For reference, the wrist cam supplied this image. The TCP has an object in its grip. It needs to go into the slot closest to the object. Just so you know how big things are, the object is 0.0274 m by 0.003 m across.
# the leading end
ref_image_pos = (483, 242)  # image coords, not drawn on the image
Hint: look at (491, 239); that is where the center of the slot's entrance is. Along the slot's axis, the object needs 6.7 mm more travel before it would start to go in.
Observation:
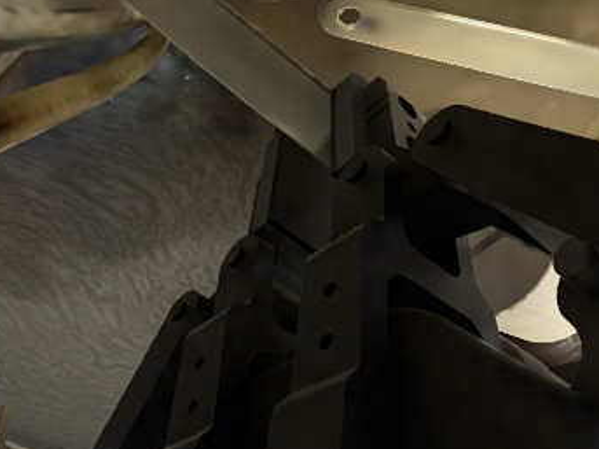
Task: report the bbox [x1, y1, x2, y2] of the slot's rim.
[457, 210, 527, 267]

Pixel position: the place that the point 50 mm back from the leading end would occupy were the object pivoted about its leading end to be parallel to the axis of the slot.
(366, 179)

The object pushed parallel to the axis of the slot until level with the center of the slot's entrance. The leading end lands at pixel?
(495, 249)

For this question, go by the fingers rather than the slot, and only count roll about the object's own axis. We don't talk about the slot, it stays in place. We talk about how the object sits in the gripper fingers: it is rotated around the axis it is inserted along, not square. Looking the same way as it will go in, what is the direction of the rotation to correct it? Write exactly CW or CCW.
CW

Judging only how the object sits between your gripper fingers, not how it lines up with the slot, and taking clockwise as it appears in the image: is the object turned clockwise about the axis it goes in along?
No

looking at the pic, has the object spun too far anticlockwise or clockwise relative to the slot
anticlockwise

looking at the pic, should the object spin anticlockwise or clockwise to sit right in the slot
clockwise

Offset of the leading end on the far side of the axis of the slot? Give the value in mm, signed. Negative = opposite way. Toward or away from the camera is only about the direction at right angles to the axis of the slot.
-4

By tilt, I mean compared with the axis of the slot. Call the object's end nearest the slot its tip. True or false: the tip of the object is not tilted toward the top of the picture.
True

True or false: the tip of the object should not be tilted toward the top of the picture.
False
